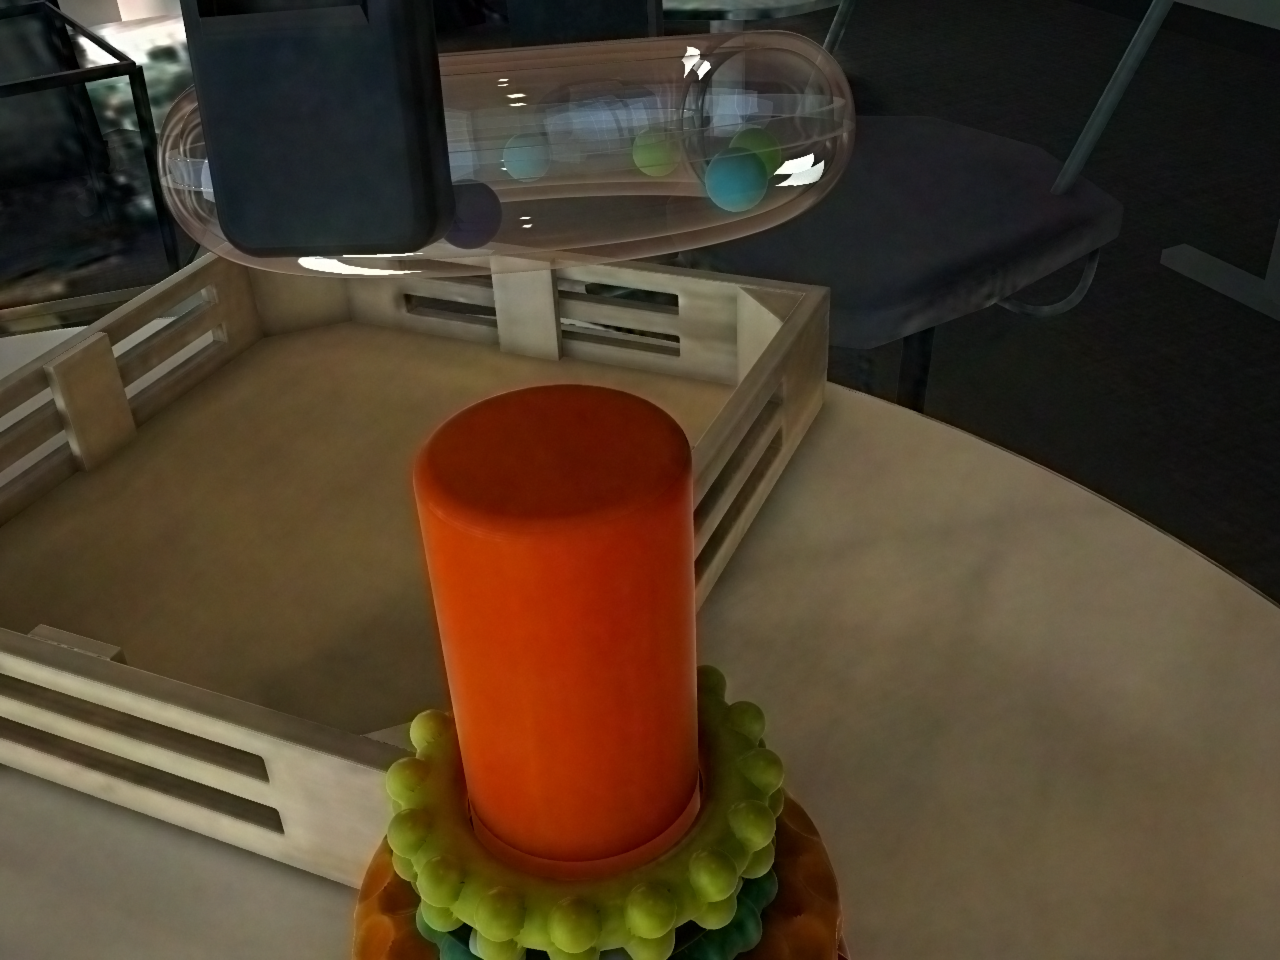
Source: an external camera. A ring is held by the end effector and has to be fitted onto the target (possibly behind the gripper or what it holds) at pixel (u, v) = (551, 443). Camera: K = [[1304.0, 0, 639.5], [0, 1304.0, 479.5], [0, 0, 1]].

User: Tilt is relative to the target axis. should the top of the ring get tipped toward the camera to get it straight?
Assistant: yes

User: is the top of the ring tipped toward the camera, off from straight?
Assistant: no

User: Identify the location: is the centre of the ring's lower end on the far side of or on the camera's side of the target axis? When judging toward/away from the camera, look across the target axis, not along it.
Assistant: Camera's side
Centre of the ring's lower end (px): (522, 229)
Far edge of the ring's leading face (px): (519, 196)
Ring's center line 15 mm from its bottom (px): (509, 106)
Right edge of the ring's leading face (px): (809, 204)
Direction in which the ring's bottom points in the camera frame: [0.07, 0.94, 0.32]
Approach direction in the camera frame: [0.05, 0.83, 0.55]
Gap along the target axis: 33 mm
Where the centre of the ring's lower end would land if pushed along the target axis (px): (544, 452)
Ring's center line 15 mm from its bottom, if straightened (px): (510, 112)
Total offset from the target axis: 2 mm
